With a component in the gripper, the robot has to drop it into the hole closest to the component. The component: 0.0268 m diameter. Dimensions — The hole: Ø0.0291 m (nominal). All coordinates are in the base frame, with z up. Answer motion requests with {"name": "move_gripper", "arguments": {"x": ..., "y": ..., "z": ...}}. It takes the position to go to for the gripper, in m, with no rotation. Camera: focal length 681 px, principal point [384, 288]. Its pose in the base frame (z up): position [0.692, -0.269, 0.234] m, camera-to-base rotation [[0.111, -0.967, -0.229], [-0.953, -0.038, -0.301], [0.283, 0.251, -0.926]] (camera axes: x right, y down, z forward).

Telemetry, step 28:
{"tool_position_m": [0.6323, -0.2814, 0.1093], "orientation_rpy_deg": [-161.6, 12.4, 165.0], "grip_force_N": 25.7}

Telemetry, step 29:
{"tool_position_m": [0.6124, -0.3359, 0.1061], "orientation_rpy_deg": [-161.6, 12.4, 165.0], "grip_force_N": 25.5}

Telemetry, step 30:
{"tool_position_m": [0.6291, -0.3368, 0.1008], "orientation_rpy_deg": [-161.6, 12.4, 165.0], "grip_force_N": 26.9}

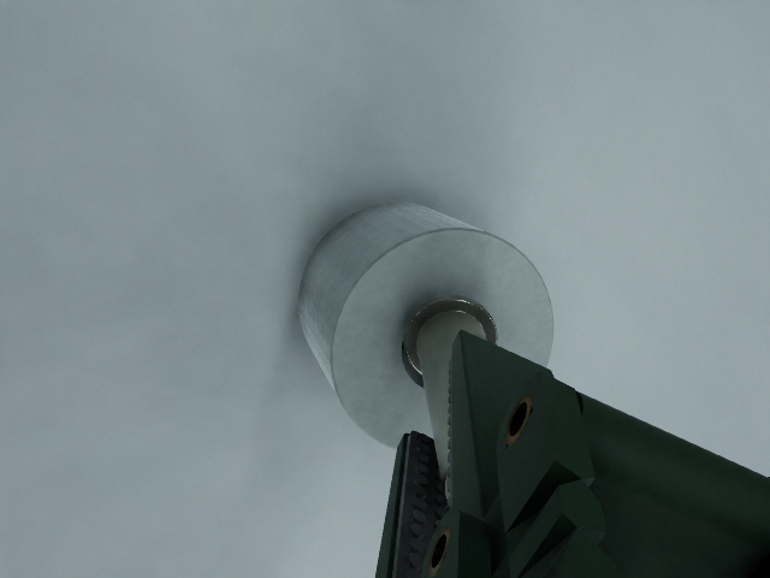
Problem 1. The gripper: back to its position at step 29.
{"name": "move_gripper", "arguments": {"x": 0.6124, "y": -0.3359, "z": 0.1061}}

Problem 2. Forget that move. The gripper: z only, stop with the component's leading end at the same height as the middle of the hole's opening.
{"name": "move_gripper", "arguments": {"x": 0.6291, "y": -0.3368, "z": 0.0950}}
